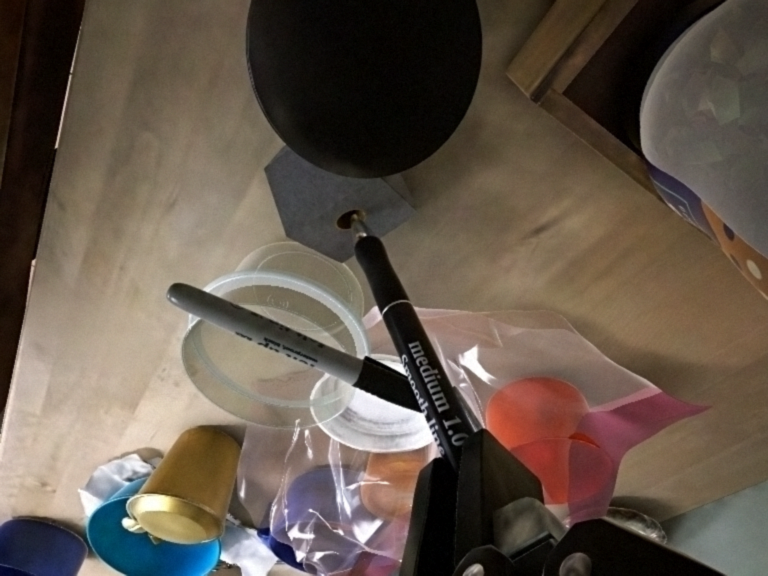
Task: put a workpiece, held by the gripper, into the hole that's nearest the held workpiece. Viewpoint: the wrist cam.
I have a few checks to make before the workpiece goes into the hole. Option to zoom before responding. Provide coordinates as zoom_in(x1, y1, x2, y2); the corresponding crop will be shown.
zoom_in(270, 170, 420, 320)
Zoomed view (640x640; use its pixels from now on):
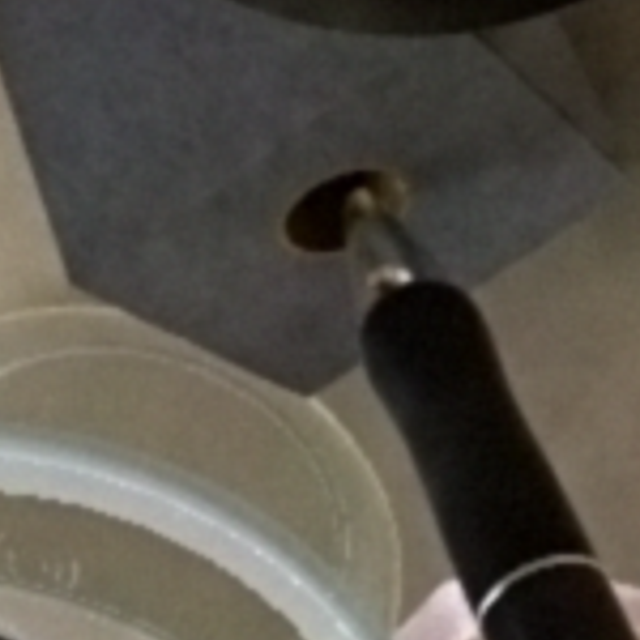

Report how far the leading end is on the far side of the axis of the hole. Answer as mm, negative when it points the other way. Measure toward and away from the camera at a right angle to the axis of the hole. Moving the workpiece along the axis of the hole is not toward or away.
-2

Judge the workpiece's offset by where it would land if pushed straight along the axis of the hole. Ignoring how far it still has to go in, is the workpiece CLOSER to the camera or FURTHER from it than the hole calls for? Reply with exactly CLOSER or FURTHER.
CLOSER

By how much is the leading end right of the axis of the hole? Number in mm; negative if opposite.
2

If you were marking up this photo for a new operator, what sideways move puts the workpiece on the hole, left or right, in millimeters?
Left, 2 mm

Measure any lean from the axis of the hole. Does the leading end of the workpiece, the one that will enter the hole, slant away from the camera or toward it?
away

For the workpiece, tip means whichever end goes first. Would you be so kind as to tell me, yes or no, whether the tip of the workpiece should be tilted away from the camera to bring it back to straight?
No

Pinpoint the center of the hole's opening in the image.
(345, 212)

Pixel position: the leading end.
(357, 199)

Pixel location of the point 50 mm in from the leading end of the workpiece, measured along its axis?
(534, 583)

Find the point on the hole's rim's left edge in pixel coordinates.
(286, 237)

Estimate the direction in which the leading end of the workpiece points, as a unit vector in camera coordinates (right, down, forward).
[-0.32, -0.71, 0.62]

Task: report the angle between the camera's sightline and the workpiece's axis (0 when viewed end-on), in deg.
41°

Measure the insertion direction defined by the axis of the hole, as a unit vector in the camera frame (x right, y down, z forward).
[-0.36, -0.84, 0.40]

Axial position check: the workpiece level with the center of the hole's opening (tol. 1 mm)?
yes

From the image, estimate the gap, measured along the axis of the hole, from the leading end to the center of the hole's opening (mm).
0 mm

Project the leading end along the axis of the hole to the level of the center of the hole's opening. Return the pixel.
(356, 195)

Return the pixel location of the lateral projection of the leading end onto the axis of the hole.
(347, 215)
